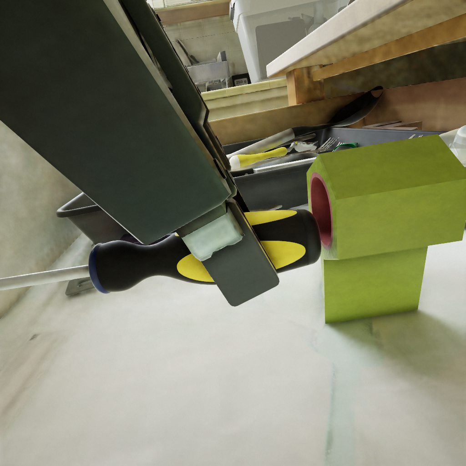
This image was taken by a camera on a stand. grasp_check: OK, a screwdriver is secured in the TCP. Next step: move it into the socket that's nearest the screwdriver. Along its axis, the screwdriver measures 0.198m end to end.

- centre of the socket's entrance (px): (320, 211)
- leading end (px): (318, 234)
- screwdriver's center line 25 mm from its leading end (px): (259, 243)
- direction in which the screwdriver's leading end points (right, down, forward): [0.99, -0.16, -0.05]
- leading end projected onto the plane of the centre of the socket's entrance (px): (323, 233)
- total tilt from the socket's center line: 1 deg
